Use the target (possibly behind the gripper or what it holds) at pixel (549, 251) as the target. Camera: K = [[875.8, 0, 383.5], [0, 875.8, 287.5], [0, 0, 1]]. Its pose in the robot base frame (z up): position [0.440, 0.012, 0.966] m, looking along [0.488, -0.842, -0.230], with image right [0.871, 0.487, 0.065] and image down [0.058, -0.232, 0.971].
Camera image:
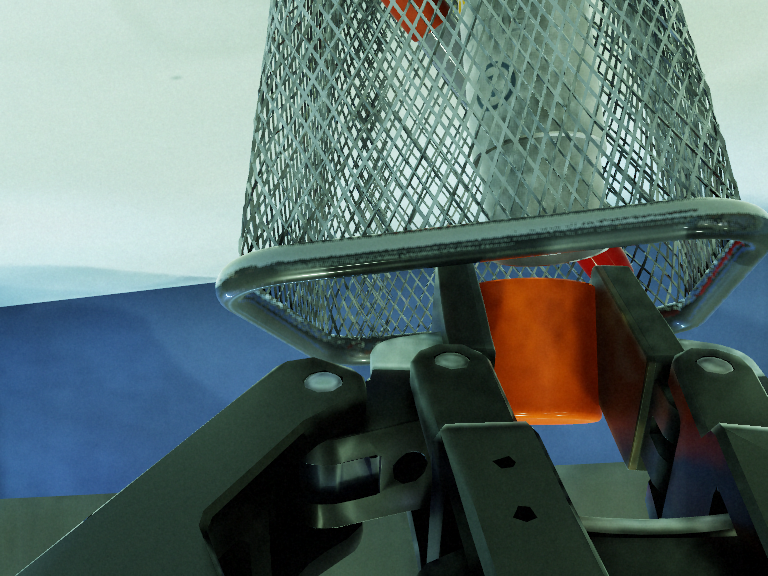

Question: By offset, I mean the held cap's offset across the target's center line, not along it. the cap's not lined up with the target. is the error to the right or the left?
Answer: to the left
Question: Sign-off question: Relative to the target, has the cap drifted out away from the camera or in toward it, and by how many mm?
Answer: Out away from the camera, 2 mm
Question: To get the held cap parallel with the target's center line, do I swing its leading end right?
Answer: no
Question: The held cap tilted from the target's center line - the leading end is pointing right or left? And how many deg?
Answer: right, 5°
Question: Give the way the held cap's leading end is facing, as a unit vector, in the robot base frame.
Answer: [0.05, 0.06, -1.00]
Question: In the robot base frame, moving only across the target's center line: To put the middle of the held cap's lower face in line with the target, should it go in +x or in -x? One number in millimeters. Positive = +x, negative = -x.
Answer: 3
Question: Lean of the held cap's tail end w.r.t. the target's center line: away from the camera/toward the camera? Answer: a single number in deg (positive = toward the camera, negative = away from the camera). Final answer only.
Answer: -1
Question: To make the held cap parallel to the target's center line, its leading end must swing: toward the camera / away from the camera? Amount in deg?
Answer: away, 1°
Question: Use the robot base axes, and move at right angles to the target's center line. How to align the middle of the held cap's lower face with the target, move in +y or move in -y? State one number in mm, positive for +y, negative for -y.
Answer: 5
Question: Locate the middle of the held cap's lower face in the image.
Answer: (527, 291)
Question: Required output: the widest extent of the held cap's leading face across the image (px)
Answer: 140 px
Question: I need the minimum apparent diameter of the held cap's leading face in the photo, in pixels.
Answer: 27 px
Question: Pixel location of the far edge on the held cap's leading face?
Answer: (529, 304)
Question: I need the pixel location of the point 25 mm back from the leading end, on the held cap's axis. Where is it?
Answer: (530, 420)
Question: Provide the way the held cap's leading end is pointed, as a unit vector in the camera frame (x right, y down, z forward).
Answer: [0.01, -0.98, 0.20]
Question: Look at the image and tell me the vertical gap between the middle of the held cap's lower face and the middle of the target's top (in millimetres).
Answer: 7 mm
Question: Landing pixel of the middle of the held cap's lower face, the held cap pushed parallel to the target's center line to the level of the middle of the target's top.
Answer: (523, 257)
